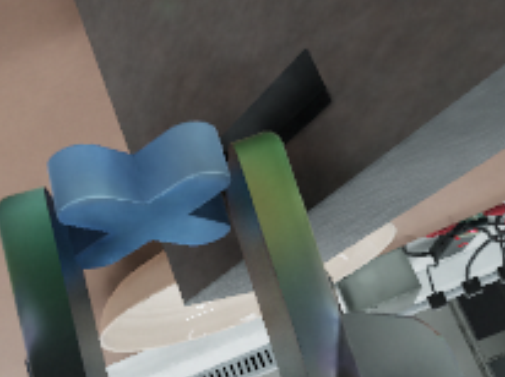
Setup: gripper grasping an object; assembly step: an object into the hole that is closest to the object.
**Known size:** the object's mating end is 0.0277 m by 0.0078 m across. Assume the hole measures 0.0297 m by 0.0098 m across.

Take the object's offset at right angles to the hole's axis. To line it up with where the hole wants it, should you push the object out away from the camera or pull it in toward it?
Pull in
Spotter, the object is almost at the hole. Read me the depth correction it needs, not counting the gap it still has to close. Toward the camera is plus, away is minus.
+1.4 mm
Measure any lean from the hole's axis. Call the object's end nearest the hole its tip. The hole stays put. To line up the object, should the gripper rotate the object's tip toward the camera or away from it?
Rotate the tip 9° toward the camera.
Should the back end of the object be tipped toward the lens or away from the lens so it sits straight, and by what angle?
Away from the lens, 9°
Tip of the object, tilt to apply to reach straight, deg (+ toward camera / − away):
9°
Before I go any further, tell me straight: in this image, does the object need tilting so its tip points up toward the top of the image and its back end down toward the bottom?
Yes
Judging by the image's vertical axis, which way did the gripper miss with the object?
Down
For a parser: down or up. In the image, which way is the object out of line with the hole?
down
